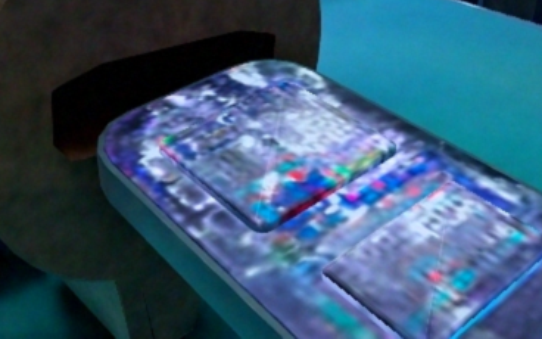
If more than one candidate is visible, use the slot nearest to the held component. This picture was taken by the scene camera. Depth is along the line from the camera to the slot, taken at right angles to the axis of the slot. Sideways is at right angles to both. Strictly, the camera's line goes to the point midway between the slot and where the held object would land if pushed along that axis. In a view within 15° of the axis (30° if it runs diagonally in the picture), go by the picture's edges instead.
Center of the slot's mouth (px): (175, 88)
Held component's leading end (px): (182, 105)
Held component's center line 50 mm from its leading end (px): (391, 256)
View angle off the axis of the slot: 44 deg
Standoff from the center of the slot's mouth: 2.8 mm
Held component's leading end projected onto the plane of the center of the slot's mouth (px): (173, 100)
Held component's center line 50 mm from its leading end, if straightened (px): (398, 233)
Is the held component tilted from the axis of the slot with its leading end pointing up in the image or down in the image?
Up
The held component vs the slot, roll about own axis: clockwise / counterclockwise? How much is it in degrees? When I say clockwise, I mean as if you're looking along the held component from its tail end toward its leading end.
Counterclockwise, 8 deg
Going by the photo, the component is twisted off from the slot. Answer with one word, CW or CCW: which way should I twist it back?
CW
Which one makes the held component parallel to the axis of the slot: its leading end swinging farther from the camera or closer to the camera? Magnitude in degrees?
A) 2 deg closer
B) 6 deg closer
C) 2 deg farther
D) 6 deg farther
C
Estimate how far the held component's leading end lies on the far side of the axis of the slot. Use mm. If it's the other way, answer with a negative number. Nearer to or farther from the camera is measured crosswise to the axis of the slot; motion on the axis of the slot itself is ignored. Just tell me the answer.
+1.2
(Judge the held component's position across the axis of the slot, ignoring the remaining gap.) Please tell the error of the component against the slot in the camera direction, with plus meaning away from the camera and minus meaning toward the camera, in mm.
+1.2 mm
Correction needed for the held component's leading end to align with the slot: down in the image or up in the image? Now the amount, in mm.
Up, 2.0 mm
